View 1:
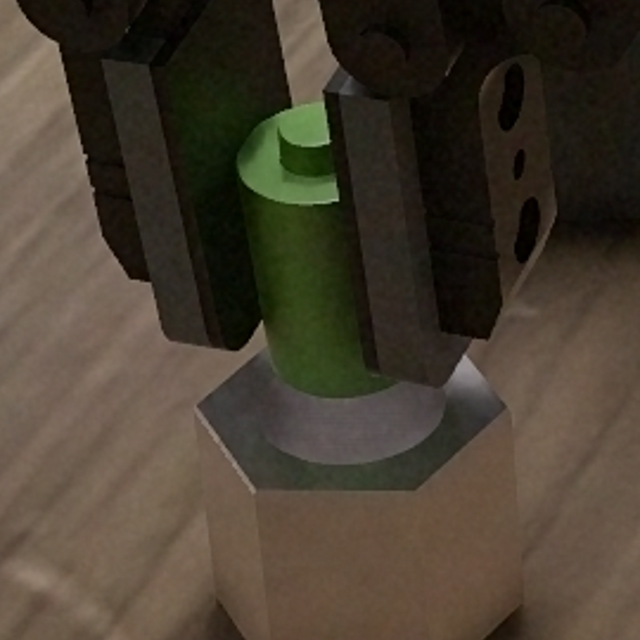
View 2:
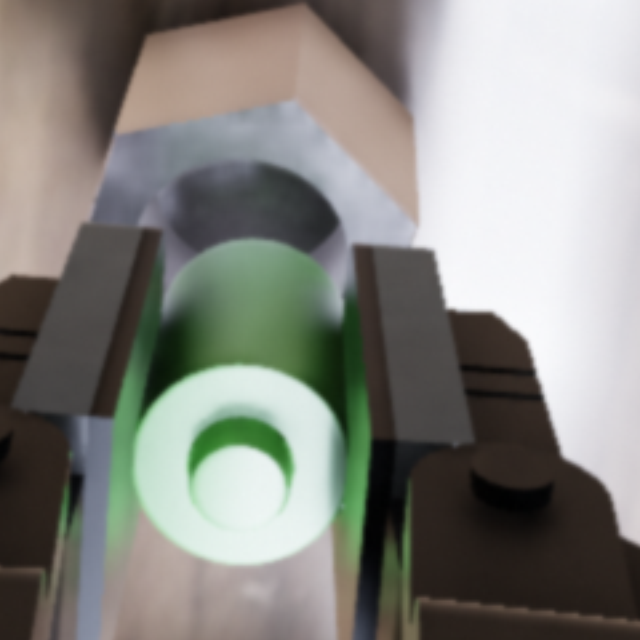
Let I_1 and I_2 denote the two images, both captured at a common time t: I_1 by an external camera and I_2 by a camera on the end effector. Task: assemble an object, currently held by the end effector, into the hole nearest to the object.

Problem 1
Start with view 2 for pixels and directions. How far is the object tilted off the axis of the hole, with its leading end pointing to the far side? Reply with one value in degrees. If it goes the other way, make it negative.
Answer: 4.1

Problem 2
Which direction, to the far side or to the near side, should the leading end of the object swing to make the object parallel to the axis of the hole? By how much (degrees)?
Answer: Near side, 4.1°

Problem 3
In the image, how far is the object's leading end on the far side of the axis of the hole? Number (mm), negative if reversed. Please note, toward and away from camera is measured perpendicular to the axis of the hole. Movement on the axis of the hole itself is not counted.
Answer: 4.2

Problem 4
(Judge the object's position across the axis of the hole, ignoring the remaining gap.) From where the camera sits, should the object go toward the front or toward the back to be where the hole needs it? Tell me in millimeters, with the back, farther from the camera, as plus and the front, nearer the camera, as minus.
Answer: -4.2 mm

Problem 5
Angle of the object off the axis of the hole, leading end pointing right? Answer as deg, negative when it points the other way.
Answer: -0.7
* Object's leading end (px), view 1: [349, 347]
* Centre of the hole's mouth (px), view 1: [350, 406]
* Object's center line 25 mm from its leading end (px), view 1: [318, 148]
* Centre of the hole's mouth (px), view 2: [240, 258]
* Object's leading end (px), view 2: [253, 325]
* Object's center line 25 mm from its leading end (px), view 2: [240, 469]
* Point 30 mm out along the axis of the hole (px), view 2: [213, 445]
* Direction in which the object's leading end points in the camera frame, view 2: [0.03, -0.22, 0.98]
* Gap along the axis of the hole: 3.9 mm
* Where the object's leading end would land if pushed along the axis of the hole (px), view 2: [256, 304]
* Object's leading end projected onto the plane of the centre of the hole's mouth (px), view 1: [352, 378]

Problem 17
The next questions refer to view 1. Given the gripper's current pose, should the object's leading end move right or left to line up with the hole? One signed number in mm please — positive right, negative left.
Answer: -0.4
